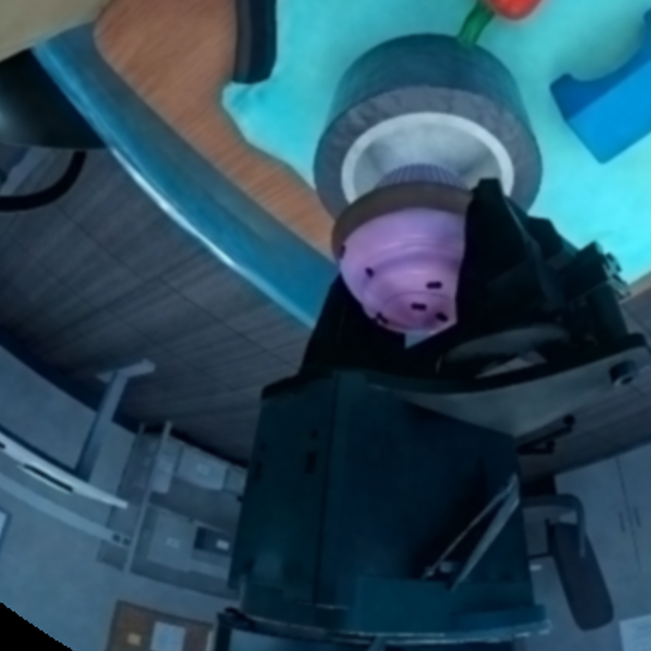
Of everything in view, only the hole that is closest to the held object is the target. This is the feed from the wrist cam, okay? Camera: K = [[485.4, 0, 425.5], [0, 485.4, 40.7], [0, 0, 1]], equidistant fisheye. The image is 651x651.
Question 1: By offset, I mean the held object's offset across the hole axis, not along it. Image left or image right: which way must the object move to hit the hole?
Image right
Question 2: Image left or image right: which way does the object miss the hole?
Image left
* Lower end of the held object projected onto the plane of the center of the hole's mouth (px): (421, 167)
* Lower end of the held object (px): (421, 197)
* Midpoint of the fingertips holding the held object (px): (429, 239)
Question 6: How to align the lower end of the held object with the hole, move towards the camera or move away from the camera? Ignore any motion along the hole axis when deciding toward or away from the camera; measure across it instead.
Away
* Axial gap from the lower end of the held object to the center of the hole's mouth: 15.4 mm
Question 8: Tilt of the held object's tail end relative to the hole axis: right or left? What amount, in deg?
Right, 0.5 degrees
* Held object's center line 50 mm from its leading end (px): (421, 326)
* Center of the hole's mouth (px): (427, 184)
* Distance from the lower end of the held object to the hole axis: 8.3 mm
